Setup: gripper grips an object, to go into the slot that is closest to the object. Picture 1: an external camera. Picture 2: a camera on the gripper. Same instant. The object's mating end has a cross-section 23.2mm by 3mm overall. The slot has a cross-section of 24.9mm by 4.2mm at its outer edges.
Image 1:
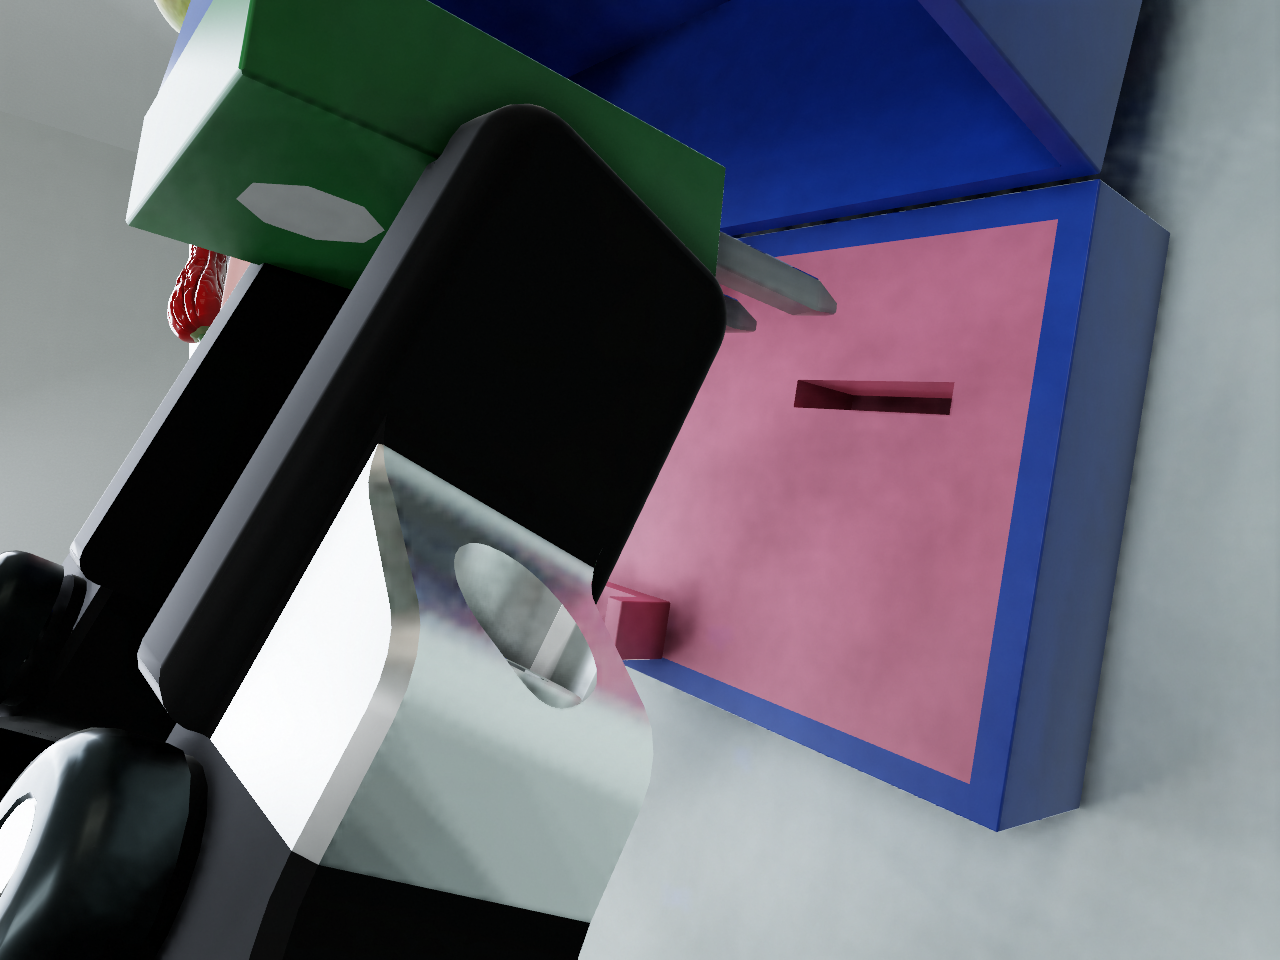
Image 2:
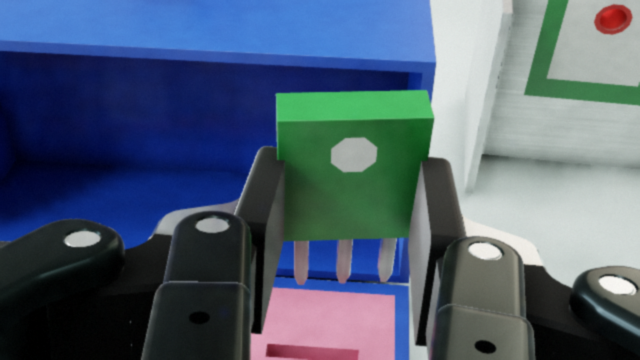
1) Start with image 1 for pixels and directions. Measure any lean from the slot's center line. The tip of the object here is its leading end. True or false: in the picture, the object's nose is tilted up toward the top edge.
False
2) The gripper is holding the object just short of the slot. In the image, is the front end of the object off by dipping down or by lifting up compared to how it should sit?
down
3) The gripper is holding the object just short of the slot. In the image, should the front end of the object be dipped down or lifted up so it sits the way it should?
up
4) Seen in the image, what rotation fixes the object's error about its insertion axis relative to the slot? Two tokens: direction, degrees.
clockwise 8
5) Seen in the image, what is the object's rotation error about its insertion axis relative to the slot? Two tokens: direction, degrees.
anticlockwise 8
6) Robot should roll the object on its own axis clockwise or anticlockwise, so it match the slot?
clockwise
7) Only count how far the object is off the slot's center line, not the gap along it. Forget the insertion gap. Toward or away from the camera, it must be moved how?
Away from the camera
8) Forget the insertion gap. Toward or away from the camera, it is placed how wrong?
Too much toward the camera
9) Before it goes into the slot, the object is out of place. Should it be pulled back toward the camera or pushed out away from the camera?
Pushed out
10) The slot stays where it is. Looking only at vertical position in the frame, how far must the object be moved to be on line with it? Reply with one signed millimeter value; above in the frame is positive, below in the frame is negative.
-3.8 mm
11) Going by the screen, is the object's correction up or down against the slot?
The correction is down on the screen.
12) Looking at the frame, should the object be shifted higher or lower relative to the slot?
Lower
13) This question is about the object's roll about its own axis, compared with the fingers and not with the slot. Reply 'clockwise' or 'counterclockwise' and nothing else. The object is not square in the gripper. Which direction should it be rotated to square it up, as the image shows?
clockwise
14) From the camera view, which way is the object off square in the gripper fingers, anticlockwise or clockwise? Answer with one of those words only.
anticlockwise
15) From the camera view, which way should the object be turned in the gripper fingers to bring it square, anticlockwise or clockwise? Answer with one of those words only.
clockwise
